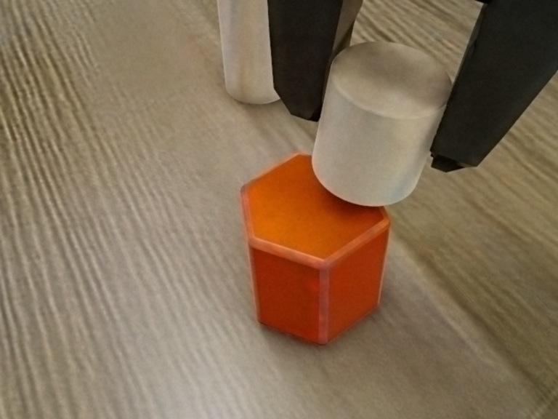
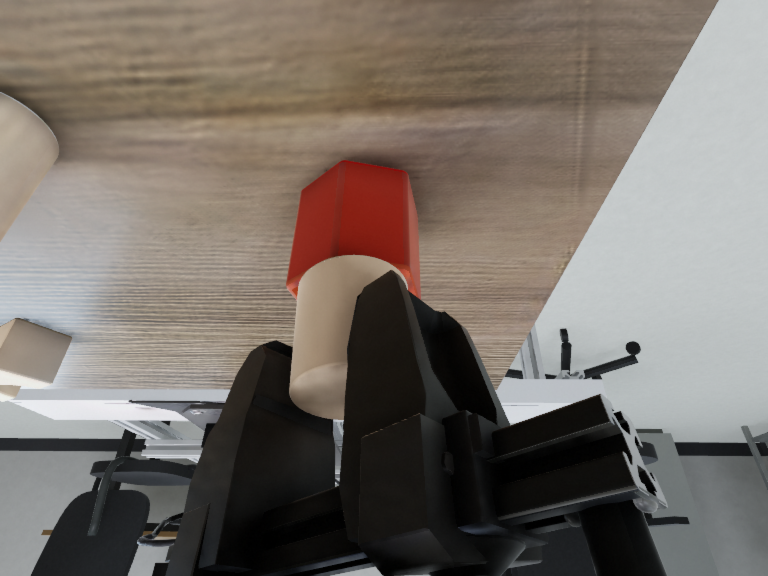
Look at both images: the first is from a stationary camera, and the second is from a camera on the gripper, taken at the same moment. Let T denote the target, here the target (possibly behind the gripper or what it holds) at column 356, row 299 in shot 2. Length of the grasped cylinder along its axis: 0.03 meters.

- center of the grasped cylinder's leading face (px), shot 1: (364, 166)
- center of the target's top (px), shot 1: (313, 202)
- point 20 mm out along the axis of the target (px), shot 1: (313, 147)
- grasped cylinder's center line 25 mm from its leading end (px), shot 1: (385, 92)
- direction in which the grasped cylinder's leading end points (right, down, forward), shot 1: [-0.09, 0.66, 0.75]
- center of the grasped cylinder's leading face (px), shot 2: (353, 291)
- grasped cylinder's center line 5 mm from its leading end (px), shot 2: (353, 306)
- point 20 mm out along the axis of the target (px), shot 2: (353, 361)
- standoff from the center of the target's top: 7 mm
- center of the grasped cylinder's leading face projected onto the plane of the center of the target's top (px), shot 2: (354, 270)
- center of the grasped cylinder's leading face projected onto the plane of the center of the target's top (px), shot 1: (363, 184)
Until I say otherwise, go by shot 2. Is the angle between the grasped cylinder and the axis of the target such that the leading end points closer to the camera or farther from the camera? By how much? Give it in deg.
farther, 7°
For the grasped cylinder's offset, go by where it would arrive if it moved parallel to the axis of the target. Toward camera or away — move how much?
15 mm away from the camera.
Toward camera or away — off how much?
15 mm toward the camera.
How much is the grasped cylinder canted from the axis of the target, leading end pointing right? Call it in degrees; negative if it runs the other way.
-3
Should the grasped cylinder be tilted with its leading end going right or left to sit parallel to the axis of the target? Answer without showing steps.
right
